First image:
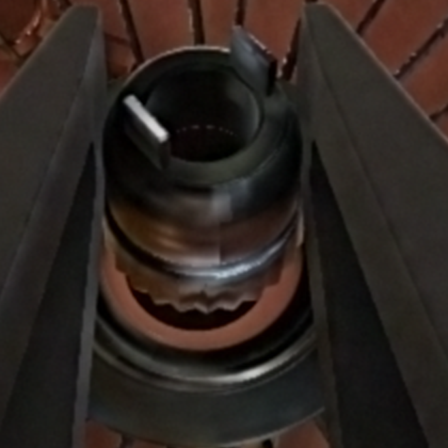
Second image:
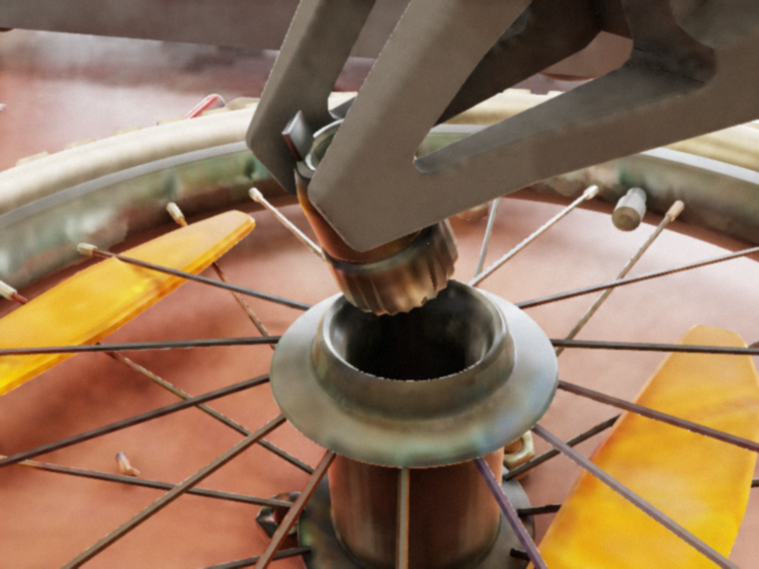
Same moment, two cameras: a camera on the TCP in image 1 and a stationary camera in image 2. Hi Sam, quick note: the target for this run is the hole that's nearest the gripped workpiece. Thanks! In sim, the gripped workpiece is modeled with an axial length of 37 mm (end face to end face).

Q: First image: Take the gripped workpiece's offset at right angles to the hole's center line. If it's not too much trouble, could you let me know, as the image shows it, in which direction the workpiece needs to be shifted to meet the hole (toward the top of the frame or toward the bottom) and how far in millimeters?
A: Toward the bottom of the frame, 1.9 mm
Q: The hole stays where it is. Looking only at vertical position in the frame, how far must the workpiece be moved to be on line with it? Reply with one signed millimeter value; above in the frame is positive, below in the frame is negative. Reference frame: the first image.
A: -1.9 mm
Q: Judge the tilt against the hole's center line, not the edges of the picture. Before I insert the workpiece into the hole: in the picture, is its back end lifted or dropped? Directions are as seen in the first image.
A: Lifted
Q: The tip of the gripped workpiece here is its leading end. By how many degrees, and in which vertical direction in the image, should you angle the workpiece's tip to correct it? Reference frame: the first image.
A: 21.5° up
